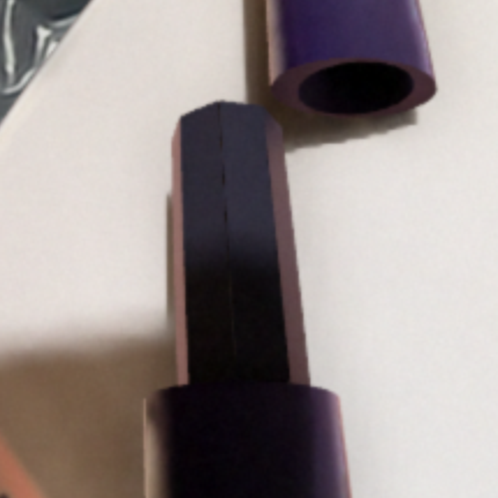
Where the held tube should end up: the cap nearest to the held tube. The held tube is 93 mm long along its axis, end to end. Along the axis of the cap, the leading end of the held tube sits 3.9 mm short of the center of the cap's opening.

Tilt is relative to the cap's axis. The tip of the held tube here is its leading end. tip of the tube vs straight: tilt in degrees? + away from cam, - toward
+12°
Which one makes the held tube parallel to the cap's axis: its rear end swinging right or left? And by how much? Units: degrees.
Left, 2°
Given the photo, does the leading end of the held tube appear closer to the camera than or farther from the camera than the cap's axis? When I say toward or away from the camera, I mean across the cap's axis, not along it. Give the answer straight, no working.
Farther
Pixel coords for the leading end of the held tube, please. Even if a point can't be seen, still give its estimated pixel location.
(226, 134)
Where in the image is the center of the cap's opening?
(355, 89)
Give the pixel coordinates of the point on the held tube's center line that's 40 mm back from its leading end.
(248, 462)
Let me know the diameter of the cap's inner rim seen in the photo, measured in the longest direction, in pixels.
117 px
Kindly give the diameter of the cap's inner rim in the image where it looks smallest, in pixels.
53 px
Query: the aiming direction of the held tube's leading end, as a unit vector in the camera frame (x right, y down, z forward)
[-0.07, -0.90, 0.43]
